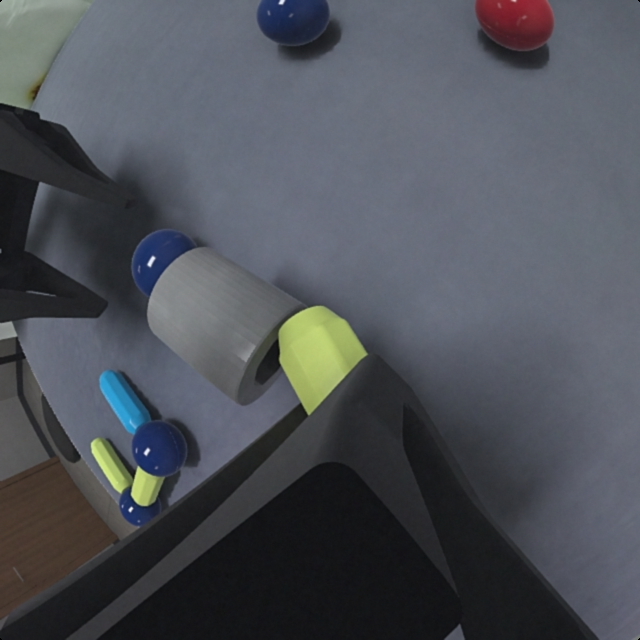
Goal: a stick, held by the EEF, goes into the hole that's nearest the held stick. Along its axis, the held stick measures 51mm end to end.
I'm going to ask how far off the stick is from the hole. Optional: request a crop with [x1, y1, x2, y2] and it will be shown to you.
[140, 190, 400, 450]
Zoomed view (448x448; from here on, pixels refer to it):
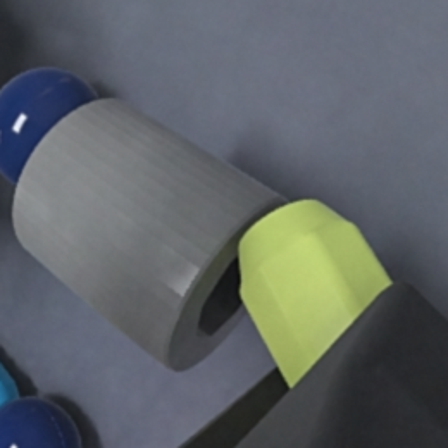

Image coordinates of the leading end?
(280, 227)

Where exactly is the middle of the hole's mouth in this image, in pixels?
(234, 288)

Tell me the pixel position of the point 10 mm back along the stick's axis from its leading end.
(314, 286)

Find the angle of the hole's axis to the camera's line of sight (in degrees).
74

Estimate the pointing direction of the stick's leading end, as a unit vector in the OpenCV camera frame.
[-0.48, -0.80, 0.36]

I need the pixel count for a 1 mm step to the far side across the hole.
1.7

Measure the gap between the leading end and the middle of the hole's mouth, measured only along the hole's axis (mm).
3.9

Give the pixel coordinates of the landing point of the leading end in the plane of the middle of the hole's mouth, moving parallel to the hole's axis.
(258, 214)

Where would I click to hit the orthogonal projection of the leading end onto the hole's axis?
(253, 302)

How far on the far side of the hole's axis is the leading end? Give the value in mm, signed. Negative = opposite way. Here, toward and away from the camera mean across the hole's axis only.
-10.9

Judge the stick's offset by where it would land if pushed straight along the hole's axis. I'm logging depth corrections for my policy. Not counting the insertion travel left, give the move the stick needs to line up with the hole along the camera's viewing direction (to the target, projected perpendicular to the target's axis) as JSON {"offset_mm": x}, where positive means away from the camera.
{"offset_mm": 10.9}

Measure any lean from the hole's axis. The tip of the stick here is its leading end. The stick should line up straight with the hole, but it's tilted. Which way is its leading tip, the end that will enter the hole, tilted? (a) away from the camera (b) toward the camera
a

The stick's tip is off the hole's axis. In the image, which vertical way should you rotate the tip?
Down

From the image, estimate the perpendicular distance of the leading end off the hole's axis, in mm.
16.0
